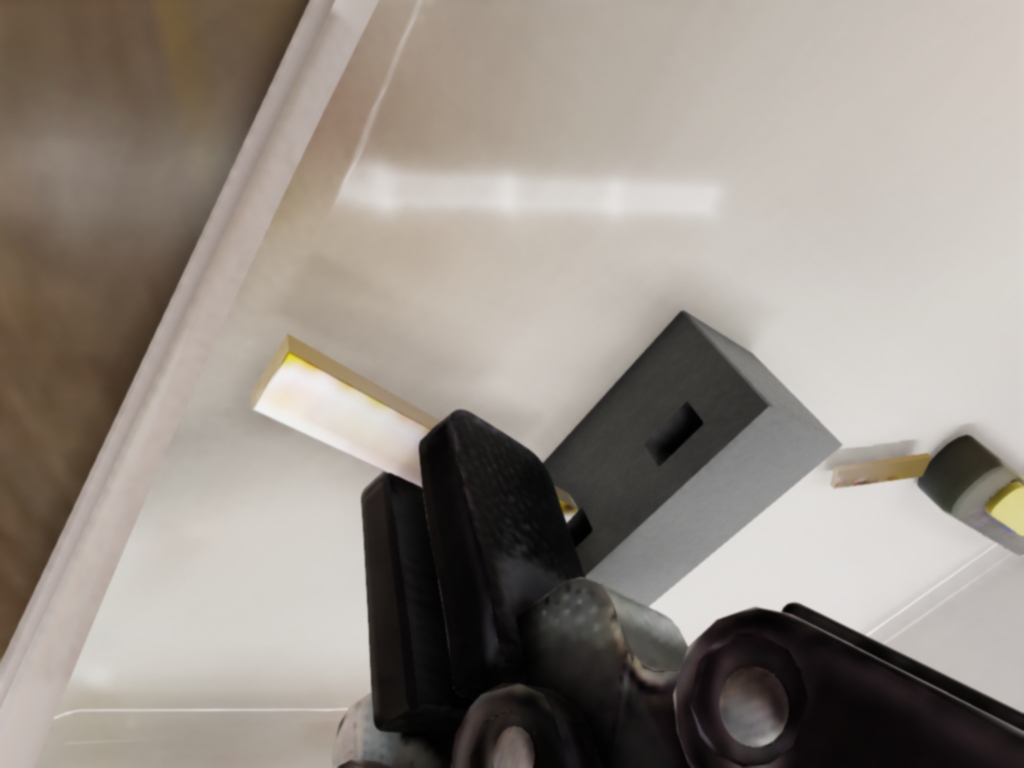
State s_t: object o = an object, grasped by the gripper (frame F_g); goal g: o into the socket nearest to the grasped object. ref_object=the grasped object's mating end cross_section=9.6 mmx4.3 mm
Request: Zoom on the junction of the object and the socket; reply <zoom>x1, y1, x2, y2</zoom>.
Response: <zoom>500, 440, 650, 590</zoom>
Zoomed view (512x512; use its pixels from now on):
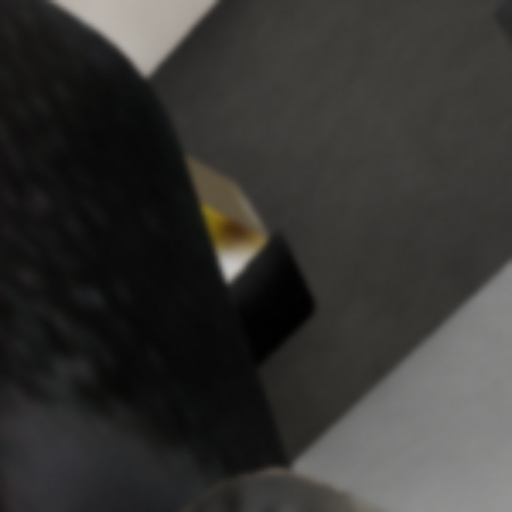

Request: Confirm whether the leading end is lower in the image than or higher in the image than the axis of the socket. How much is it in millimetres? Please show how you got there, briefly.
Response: Leading end at (199, 276), socket at (237, 328)
Gap along the axis ≈ 4.5 mm
Pushed straight in, it lands at (259, 290)
Its miss has a component of 42.2 px up in the image
Scale that way ≈ 18.99 px/mm
Offset = 42.2 / 18.99 = 2.2 mm
Final answer: Higher, 2.2 mm

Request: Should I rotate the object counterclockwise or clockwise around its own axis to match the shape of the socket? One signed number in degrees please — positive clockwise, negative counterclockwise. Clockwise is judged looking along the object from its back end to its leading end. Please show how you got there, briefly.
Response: Across its leading end, its midline runs from (138, 337) to (260, 215)
Matched to the socket, that would run from (135, 328) to (265, 224)
So it's rolled about 8° counterclockwise
Final answer: 8

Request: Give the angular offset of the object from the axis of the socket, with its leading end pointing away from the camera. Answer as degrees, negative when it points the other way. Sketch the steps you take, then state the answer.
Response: If it were straight, the object would be seen about 47° from end-on
It's seen about 44° from end-on
Its back end leans 47 - 44 = 3° closer to the camera, so its leading end points farther from the camera
Final answer: 3

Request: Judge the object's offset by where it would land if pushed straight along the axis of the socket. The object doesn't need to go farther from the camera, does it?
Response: Yes, it does.

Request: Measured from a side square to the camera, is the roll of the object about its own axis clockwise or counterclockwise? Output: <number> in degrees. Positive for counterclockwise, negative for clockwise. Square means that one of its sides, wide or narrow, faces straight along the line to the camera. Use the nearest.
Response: -27

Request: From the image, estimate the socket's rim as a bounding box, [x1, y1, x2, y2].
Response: [161, 228, 318, 429]

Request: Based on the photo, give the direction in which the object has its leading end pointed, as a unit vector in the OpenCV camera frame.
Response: [0.67, 0.45, 0.58]
